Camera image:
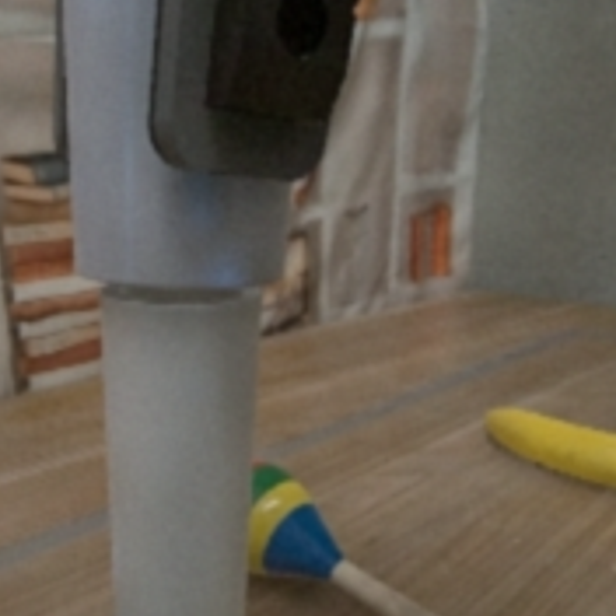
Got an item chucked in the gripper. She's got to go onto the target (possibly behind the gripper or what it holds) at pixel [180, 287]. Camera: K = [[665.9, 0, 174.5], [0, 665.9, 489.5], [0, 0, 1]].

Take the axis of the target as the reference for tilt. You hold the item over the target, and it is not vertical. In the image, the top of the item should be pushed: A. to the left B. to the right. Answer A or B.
A

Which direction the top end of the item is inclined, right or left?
It is inclined to the right.
